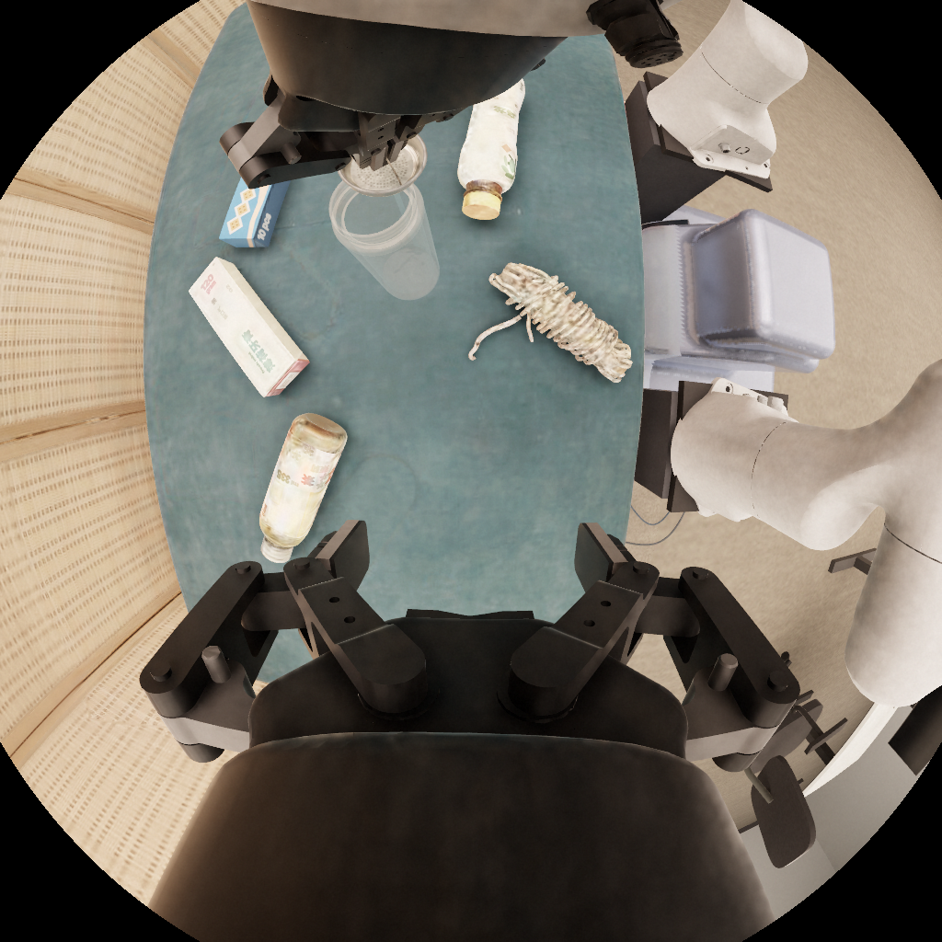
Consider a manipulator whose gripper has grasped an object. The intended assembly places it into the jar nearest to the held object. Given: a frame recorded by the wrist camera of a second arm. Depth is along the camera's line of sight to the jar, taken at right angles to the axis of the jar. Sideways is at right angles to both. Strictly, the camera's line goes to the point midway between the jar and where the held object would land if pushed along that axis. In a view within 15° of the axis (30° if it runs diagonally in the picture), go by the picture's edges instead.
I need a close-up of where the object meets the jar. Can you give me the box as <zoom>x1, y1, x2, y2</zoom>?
<zoom>290, 90, 510, 310</zoom>
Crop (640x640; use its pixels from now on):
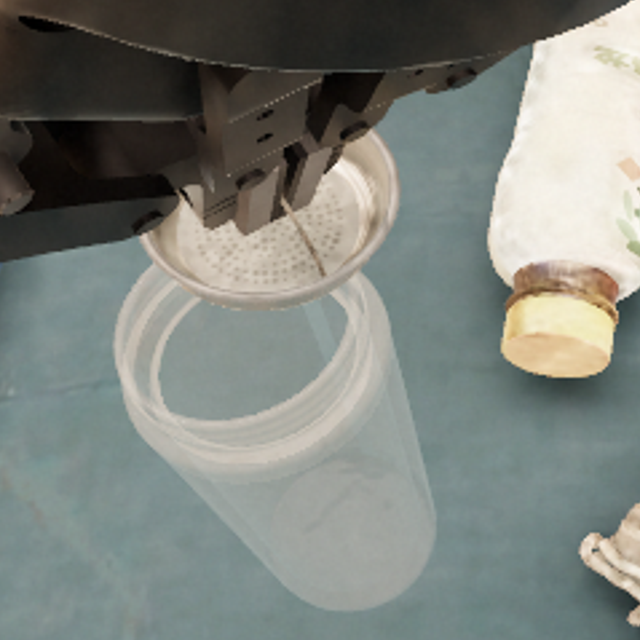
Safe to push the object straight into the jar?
Not yet. Tilt the object's top 8 degrees to the left and 8 degrees further from the camera, pivoting on its bottom. Move the object 15.7 mm to the left and 2.6 mm nearer to the camera. Then push it straight in.
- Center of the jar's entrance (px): (233, 318)
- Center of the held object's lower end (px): (268, 224)
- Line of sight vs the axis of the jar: 31 degrees
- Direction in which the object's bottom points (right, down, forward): [-0.19, -0.31, 0.93]
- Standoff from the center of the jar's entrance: 27.0 mm
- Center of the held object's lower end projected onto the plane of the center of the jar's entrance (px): (292, 281)
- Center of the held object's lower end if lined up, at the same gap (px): (202, 265)
